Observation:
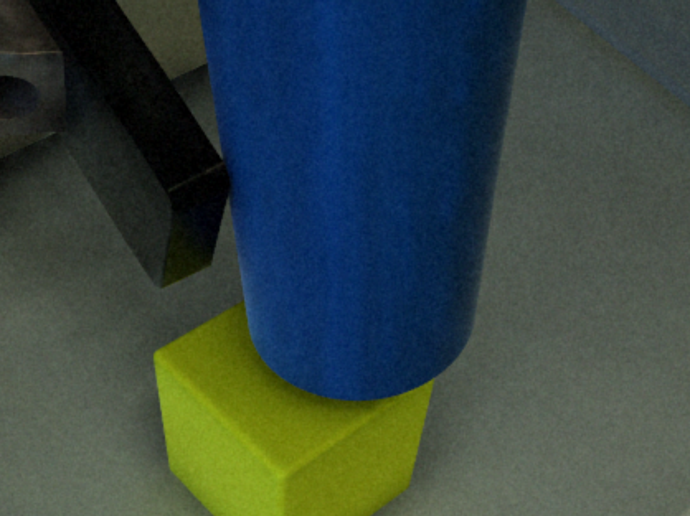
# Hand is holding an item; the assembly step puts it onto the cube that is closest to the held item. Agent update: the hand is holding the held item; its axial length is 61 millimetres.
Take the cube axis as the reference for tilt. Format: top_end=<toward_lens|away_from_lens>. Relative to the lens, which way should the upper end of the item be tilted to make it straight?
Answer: top_end=away_from_lens
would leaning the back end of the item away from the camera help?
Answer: yes
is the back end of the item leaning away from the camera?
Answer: no
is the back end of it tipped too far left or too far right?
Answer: left
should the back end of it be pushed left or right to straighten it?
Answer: right
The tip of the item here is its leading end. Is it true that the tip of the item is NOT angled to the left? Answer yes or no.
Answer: yes
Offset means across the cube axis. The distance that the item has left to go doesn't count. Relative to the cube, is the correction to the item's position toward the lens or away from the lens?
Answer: Toward the lens
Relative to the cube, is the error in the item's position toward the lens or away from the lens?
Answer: Away from the lens
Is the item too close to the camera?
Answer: No.
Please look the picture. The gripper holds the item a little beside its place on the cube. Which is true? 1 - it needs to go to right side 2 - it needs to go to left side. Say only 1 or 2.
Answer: 2
